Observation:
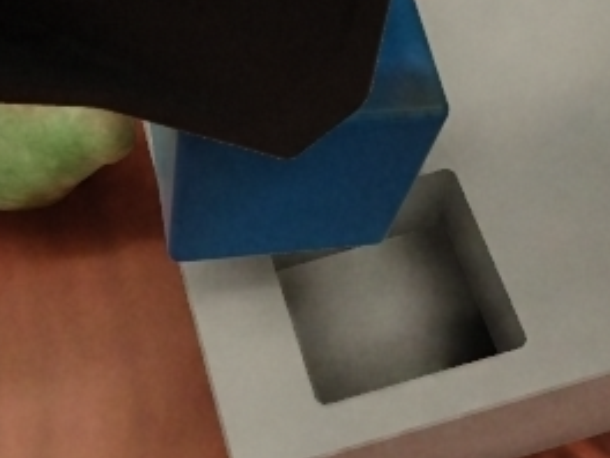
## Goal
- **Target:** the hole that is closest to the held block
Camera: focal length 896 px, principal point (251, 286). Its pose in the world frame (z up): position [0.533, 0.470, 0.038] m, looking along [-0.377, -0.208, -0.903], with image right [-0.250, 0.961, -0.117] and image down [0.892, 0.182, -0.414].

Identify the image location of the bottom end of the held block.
(261, 164)

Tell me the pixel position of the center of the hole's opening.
(388, 280)

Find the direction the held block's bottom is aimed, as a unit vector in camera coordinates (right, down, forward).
[-0.12, 0.45, 0.89]

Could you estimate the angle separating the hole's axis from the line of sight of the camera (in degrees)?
25 deg

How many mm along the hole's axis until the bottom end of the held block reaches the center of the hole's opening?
13 mm

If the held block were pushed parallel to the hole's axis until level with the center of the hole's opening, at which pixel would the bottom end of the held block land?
(270, 208)

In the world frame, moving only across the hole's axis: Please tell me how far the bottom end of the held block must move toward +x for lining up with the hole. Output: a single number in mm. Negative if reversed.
9

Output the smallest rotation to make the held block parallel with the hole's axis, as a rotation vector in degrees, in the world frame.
[13, 6, 0]

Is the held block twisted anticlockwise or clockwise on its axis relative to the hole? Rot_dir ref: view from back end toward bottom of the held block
clockwise

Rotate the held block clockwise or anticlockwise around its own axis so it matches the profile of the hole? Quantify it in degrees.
anticlockwise, 5 deg

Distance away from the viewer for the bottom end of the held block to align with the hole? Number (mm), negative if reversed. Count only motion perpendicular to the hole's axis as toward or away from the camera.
-14

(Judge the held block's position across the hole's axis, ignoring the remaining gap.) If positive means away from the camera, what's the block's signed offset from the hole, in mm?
+14 mm

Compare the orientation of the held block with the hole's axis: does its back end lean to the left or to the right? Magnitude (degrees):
right, 14 deg

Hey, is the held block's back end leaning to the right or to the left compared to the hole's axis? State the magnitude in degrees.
right, 14 deg

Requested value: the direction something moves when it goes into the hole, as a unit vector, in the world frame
[0.00, 0.00, -1.00]

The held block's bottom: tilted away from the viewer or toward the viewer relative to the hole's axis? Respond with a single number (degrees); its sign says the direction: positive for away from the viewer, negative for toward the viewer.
-2

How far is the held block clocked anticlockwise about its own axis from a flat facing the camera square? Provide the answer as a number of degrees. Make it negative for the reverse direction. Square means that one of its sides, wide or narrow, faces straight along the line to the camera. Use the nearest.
20

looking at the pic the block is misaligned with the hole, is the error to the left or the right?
to the left

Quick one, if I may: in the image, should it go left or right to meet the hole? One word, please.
right

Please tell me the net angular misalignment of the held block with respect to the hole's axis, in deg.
14 deg
